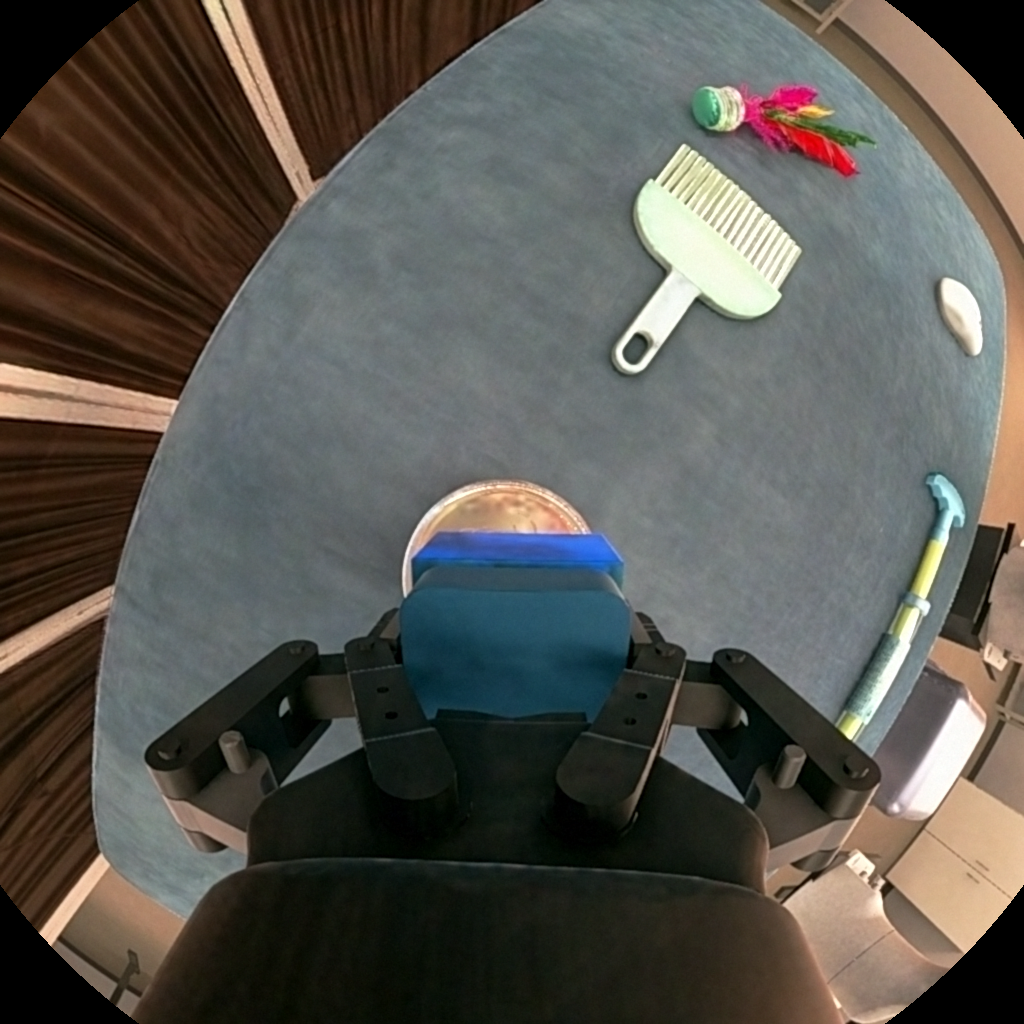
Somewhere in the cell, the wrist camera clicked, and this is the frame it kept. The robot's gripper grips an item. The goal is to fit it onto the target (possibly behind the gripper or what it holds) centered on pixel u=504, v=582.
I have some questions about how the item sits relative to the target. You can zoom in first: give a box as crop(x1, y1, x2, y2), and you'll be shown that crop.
crop(360, 390, 730, 760)
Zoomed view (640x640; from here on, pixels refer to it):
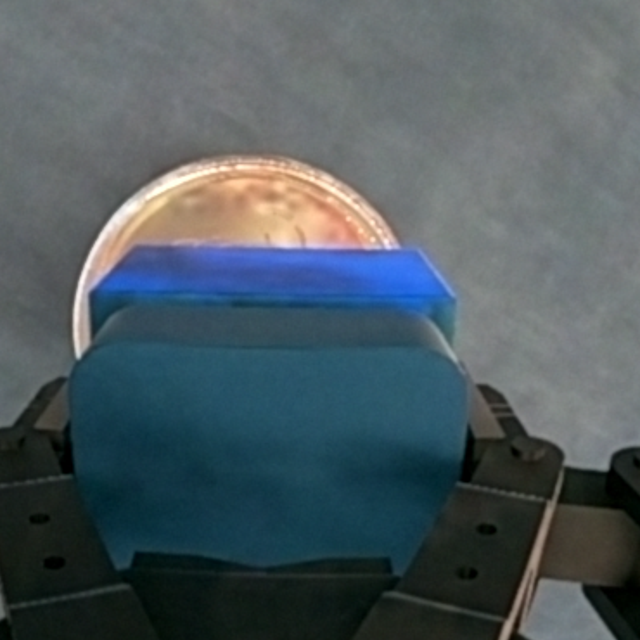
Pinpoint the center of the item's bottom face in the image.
(274, 383)
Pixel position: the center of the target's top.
(249, 332)
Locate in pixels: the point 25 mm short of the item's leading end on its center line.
(271, 433)
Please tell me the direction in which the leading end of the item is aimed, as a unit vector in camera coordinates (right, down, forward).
[0.04, -0.16, 0.99]
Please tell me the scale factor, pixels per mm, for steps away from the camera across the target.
4.1
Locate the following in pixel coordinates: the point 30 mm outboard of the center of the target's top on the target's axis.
(262, 371)
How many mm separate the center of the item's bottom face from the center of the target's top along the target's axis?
12.2 mm
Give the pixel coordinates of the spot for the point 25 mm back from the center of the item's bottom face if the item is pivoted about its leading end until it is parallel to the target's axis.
(289, 425)
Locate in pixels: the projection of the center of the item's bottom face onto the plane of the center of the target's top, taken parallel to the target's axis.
(267, 367)
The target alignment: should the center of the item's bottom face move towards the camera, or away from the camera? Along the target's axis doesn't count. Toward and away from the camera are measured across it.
Towards
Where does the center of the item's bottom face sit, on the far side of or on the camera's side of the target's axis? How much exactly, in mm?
9.7 mm to the far side
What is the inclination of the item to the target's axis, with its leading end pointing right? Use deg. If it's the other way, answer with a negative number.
9
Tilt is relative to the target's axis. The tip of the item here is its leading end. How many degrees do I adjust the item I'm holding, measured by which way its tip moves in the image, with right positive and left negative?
-9°
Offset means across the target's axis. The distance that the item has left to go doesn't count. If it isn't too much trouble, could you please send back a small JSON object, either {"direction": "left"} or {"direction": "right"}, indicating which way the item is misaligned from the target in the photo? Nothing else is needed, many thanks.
{"direction": "right"}
